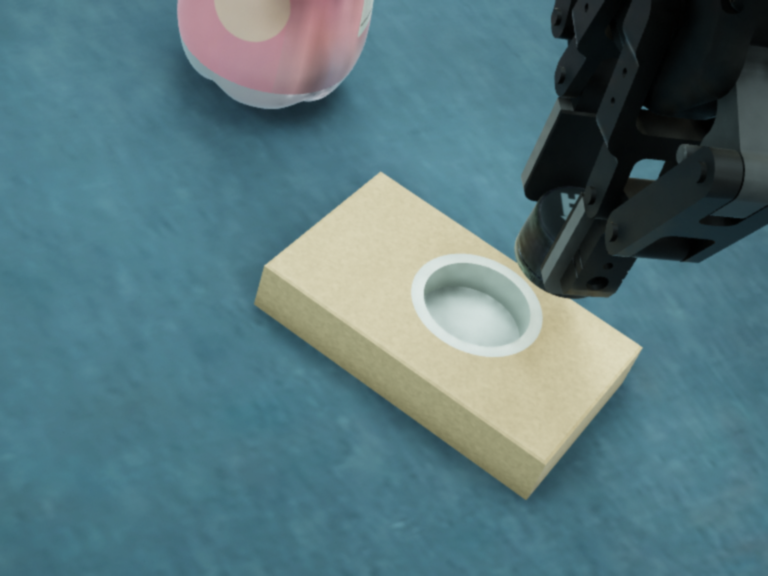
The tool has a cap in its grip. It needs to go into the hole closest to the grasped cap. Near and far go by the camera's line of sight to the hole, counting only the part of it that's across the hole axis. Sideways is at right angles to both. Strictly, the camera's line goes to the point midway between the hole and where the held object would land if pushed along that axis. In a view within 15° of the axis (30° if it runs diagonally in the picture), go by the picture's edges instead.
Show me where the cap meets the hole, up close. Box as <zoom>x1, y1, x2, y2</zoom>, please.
<zoom>350, 60, 730, 440</zoom>
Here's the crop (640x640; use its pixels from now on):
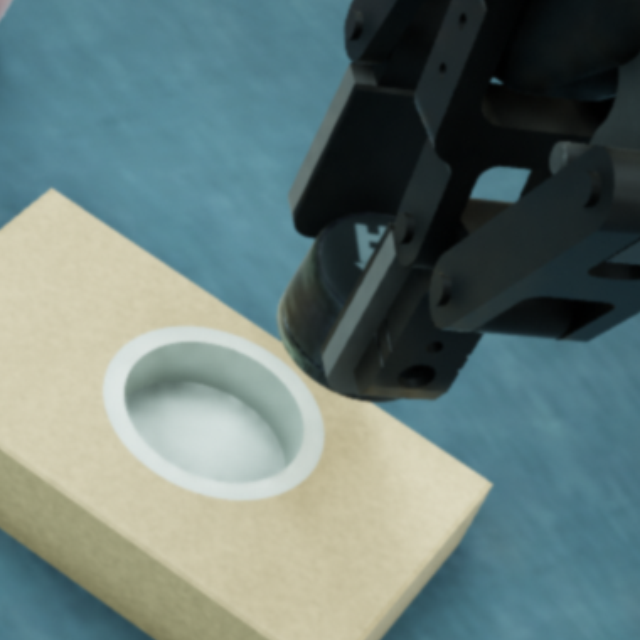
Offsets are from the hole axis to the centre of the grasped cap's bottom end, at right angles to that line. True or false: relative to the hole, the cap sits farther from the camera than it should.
True
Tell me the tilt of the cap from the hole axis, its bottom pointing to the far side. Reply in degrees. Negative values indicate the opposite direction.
4
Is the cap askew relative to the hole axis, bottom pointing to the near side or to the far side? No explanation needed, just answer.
Far side
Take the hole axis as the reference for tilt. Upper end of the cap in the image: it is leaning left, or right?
right
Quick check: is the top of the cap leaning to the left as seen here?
No.
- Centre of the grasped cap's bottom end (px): (355, 336)
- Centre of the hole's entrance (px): (214, 410)
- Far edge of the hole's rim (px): (242, 353)
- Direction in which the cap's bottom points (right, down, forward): [-0.25, 0.60, 0.76]
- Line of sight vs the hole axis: 46 degrees
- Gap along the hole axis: 22.8 mm
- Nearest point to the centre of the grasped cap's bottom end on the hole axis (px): (250, 328)
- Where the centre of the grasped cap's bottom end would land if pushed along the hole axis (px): (316, 418)
